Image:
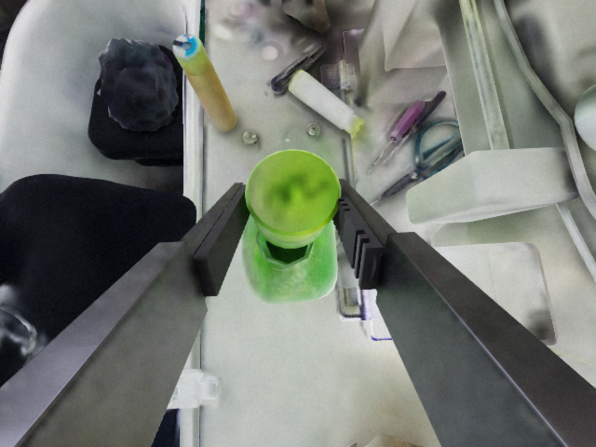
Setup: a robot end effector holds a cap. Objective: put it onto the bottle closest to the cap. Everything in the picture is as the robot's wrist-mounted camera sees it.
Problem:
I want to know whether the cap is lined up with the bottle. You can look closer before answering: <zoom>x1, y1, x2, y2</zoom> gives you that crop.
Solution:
<zoom>200, 130, 380, 310</zoom>
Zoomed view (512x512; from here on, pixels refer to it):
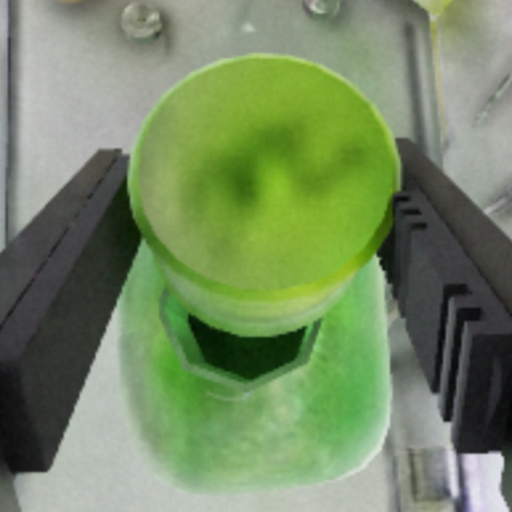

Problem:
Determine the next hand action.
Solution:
Tilt the cap's tail end 4° toward the bottom of the picture, pivoting on its leading end. Move the cap 0.0028 m to the left and 0.0123 m toward the bottom of the picture. Then guide it straight on.
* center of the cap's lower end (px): (258, 231)
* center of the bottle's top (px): (243, 304)
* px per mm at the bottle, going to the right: 5.6
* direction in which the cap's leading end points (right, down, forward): [0.00, 0.23, 0.97]
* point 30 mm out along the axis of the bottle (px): (232, 282)
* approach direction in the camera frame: [-0.01, 0.16, 0.99]

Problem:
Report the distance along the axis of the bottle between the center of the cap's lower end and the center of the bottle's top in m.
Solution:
Unclear when looking along the axis: probably 0.0000 to 0.0070 m. A look from the side would help.
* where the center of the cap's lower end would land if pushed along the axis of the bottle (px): (258, 236)
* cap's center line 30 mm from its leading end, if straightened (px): (253, 181)
